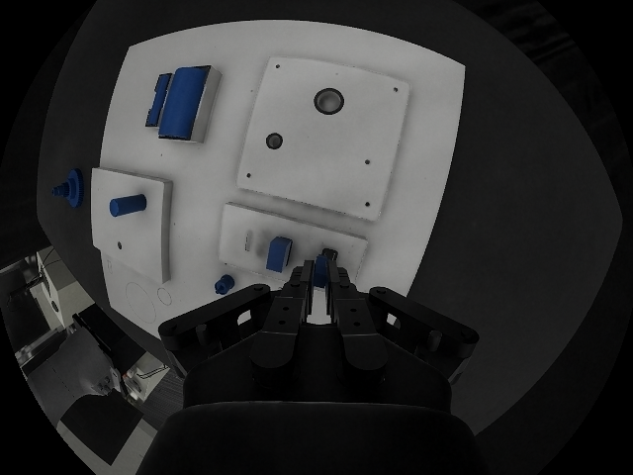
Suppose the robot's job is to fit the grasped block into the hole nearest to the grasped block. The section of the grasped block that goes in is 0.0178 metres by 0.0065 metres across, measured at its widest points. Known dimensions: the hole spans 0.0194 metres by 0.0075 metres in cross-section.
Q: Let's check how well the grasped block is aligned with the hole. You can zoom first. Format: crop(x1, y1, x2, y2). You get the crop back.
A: crop(260, 210, 360, 310)
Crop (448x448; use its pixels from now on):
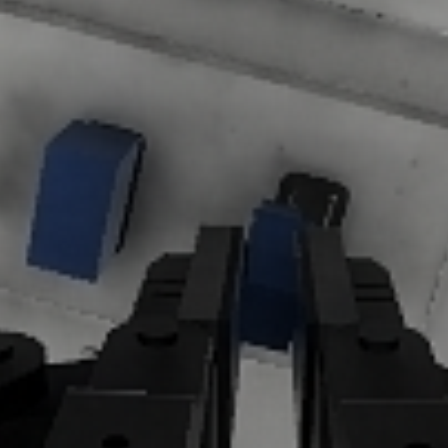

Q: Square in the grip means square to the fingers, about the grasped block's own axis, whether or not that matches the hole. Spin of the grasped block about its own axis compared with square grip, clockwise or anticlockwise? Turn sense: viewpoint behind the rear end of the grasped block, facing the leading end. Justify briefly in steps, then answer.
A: Across its leading end, its midline runs from (249, 246) to (286, 255)
Square in the fingers, that would run from (248, 250) to (286, 251)
So it's rolled about 14° clockwise
=> Clockwise

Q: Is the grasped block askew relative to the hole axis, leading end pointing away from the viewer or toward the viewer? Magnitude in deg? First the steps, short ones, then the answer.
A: If it were straight, the grasped block would be seen about 22° from end-on
It's seen about 22° from end-on
Its rear end leans 22 - 22 = 0°
=> 0 degrees

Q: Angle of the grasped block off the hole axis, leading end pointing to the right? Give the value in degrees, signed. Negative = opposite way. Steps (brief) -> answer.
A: Leading end at (267, 251)
20 mm back along its center line: (266, 300)
If it were straight, that would be at (255, 300)
The difference has a component of 10.4 px to the right
At about 6.68 px/mm, that's 10.4 / 6.68 = 1.6 mm
Its rear end leans asin(1.6 / 20) = 5° that way, so its leading end points to the left
=> -5

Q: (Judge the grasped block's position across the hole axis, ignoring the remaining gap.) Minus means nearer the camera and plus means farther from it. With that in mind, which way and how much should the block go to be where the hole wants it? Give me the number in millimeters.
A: -1.8 mm

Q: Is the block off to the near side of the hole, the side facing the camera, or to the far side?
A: far
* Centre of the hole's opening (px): (300, 241)
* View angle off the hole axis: 22 degrees
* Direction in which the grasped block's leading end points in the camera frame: [0.02, -0.25, 0.97]
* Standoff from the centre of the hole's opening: 2.8 mm
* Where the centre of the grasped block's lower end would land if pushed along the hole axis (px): (269, 245)
